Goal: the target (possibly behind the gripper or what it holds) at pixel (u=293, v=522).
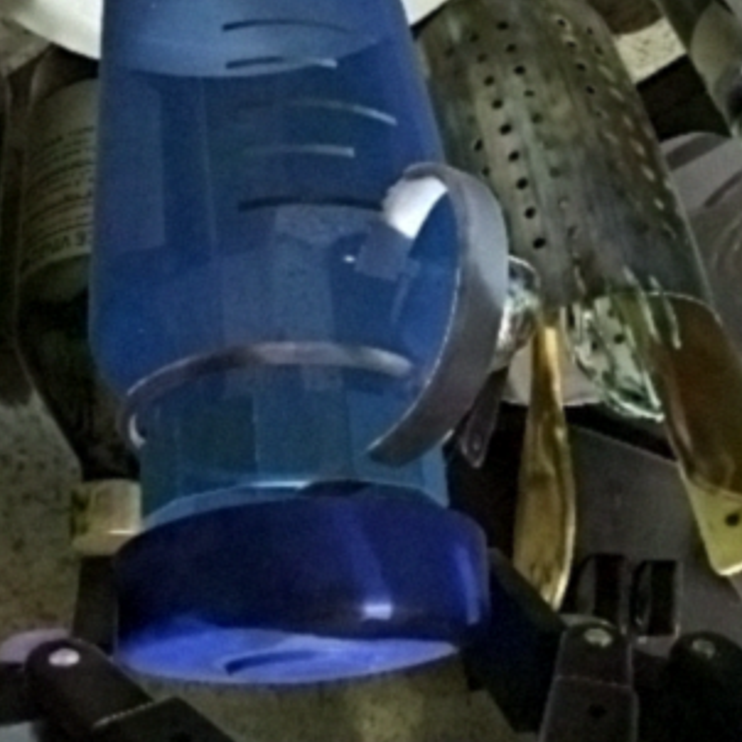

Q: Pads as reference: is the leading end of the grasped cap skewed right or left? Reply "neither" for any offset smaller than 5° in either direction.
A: neither
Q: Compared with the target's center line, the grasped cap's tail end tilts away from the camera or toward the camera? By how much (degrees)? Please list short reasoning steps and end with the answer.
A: If it were straight, the grasped cap would be seen about 79° from end-on
It's seen about 74° from end-on
Its tail end leans 79 - 74 = 5° toward the camera, so its leading end points away from the camera
Answer: toward, 5°
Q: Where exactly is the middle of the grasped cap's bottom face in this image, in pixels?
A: (300, 556)
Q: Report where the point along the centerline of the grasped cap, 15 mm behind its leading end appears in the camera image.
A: (304, 631)
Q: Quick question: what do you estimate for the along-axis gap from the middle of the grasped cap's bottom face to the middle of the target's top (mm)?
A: 10.4 mm
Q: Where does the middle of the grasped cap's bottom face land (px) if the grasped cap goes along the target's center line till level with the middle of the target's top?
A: (296, 504)
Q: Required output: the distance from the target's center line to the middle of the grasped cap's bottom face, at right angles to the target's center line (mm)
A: 15.0 mm
